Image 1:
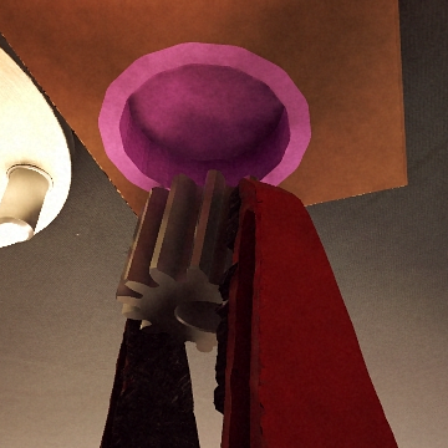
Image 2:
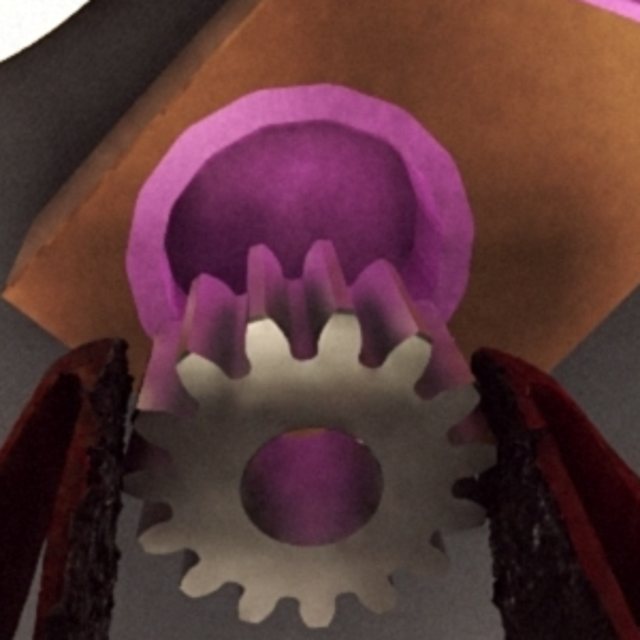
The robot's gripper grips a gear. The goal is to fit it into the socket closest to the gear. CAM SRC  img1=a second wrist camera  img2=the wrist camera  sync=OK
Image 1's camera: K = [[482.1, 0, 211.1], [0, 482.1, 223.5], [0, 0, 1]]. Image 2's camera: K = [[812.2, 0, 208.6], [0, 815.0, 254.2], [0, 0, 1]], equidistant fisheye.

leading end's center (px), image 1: (224, 226)
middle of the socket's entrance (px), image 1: (204, 138)
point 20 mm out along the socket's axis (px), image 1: (202, 193)
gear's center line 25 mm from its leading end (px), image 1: (209, 316)
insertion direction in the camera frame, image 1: [0.02, -0.78, 0.62]
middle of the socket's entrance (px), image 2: (305, 260)
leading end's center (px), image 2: (300, 387)
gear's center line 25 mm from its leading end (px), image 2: (312, 488)
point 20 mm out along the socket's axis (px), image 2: (327, 317)
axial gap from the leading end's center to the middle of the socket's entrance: 24.4 mm
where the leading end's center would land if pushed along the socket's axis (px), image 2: (279, 308)
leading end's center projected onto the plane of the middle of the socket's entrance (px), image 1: (224, 158)
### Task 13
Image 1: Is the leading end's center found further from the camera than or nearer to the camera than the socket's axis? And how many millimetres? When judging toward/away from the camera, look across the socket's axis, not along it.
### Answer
further, 7.4 mm
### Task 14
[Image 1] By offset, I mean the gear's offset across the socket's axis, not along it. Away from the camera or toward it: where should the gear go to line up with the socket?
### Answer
Toward it
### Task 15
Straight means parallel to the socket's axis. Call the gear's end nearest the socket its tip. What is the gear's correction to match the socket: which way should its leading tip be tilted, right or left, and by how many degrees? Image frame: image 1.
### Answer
Left, 7.5 degrees
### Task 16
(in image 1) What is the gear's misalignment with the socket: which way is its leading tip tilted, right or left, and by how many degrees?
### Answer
Right, 7.5 degrees
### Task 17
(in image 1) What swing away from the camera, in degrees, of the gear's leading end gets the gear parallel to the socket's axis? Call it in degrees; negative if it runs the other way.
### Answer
+2.3
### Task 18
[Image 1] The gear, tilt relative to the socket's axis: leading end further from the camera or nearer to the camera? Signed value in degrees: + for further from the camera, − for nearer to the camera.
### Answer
-2.3
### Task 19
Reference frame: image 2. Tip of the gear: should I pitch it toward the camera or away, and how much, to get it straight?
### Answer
Toward, 7.0°
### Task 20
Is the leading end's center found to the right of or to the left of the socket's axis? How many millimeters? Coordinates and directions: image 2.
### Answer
left, 6.5 mm
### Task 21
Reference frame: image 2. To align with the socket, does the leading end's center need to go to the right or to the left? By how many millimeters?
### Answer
right, 6.5 mm
